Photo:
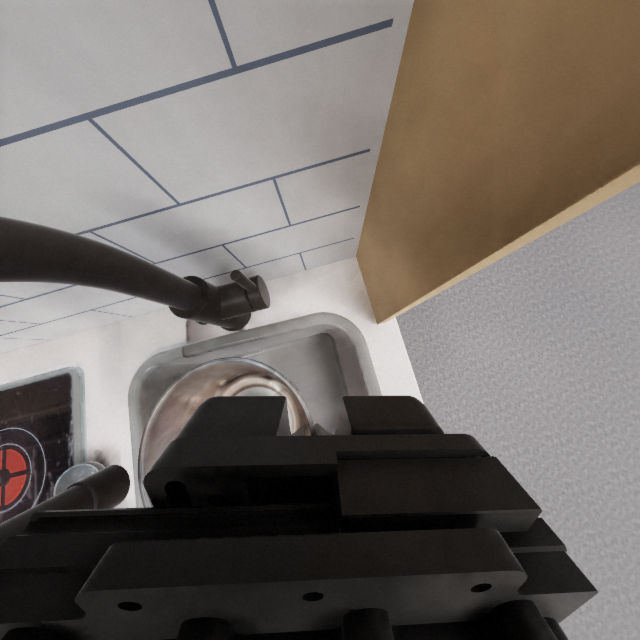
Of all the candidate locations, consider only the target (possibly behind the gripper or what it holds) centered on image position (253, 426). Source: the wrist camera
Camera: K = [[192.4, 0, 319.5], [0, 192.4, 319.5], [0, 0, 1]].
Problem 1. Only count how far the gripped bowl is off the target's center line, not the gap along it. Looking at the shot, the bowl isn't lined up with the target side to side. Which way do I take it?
Left
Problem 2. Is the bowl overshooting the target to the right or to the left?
right
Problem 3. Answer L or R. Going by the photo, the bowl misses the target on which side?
R
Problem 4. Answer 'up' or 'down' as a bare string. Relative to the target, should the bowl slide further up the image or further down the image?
down
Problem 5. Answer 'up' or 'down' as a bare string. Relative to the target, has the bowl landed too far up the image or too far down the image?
up
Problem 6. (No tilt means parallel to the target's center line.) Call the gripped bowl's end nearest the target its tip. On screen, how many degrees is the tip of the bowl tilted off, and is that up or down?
3°, down
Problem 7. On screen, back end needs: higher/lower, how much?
Lower, 3°
